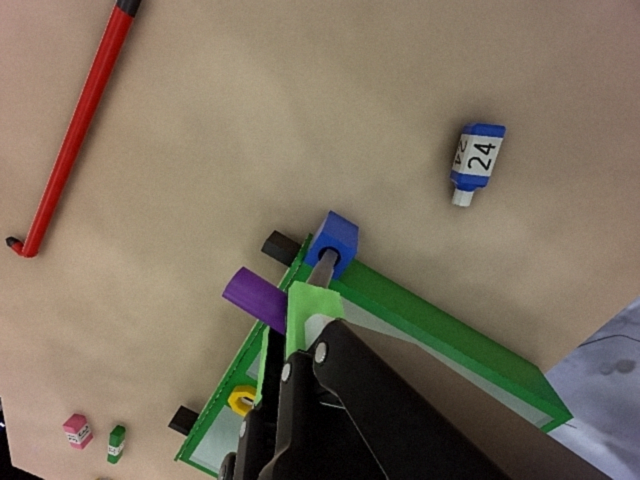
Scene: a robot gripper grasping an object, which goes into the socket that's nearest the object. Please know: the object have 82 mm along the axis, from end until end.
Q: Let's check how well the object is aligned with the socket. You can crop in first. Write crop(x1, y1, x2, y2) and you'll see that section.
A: crop(270, 220, 370, 320)
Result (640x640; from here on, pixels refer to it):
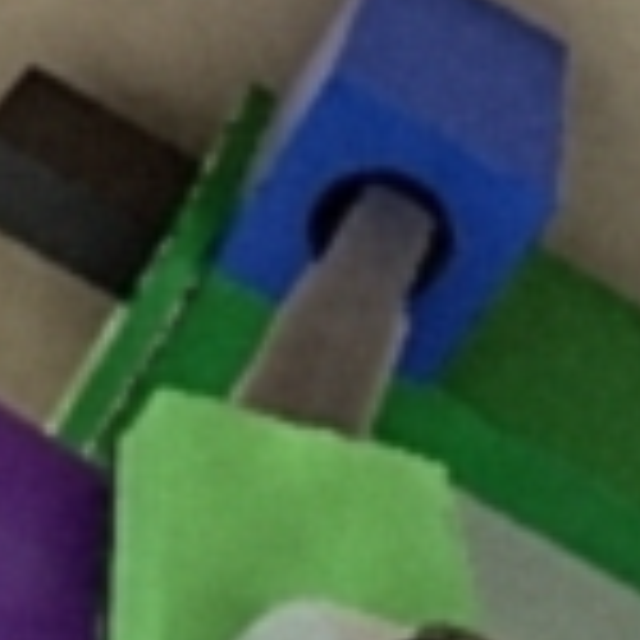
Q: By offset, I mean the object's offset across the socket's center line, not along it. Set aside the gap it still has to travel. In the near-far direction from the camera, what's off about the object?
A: It's too near the camera.
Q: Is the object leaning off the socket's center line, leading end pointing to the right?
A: yes
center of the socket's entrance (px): x=380, y=236
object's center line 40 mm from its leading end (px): x=304, y=408
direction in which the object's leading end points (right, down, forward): [0.22, -0.36, 0.91]
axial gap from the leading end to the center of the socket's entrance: 1.5 mm
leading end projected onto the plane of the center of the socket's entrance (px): x=391, y=212
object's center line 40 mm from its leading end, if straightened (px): x=336, y=422
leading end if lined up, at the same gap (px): x=378, y=242
